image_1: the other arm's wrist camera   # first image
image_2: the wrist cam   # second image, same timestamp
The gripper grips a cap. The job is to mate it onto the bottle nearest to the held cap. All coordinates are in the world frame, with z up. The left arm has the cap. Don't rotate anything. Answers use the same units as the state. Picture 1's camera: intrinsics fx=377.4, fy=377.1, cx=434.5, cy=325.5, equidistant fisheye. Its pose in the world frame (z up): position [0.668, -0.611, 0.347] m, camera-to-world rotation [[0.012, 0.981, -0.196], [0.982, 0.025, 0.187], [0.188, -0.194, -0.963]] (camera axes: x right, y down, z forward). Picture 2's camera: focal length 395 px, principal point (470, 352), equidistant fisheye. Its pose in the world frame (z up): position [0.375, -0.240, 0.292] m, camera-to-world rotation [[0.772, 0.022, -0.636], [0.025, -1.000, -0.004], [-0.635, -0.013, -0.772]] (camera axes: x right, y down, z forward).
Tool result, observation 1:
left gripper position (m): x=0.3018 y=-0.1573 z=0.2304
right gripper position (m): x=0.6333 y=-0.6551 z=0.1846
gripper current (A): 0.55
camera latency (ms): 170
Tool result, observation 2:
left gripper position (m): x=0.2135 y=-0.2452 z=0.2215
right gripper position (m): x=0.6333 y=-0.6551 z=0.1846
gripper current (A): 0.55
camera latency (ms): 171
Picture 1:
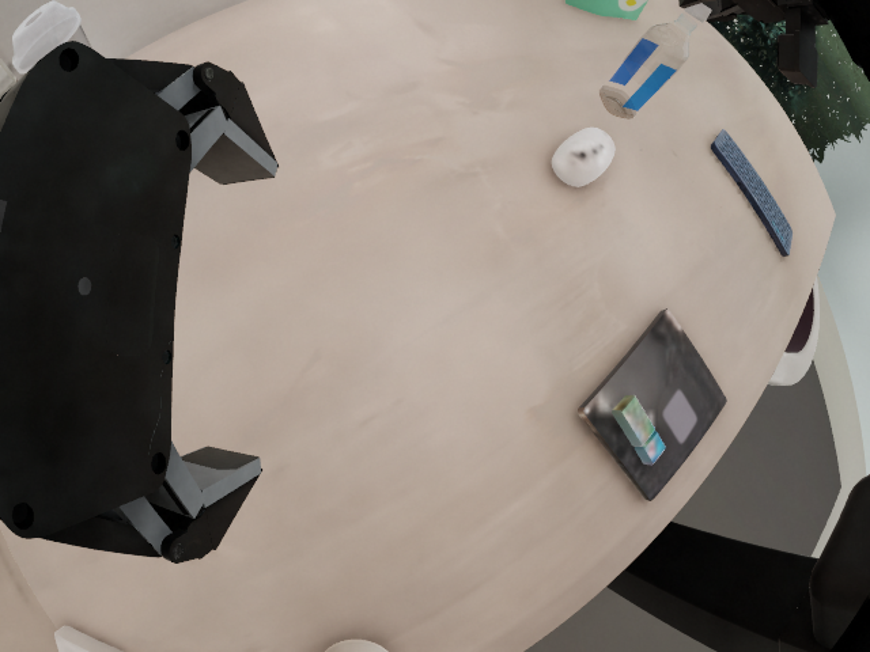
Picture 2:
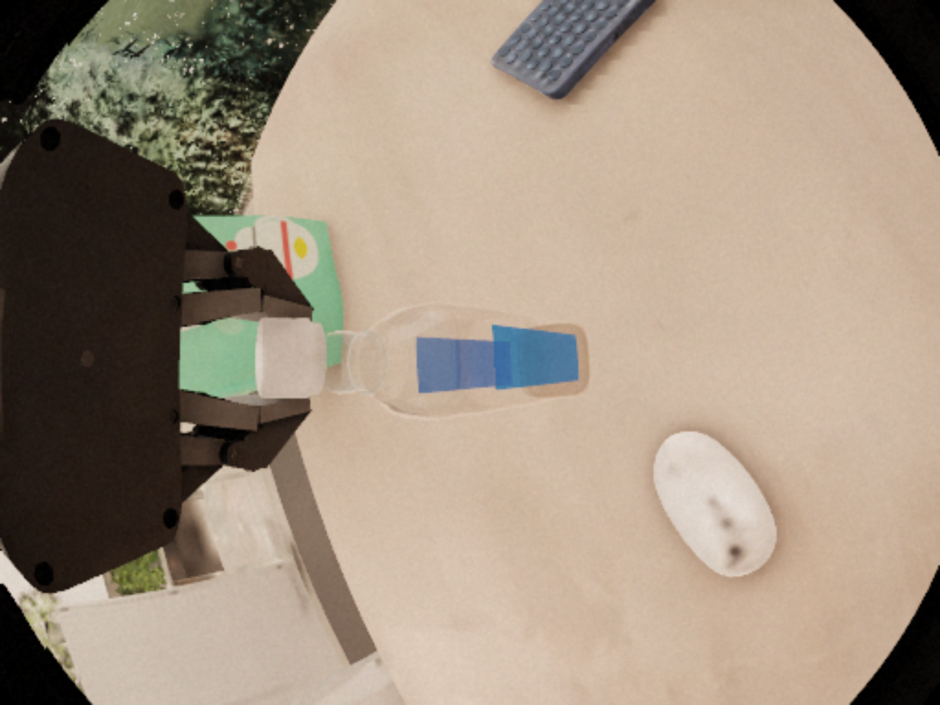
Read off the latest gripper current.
0.55 A

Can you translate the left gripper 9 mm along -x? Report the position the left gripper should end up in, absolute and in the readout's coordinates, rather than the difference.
x=0.2045 y=-0.2452 z=0.2215
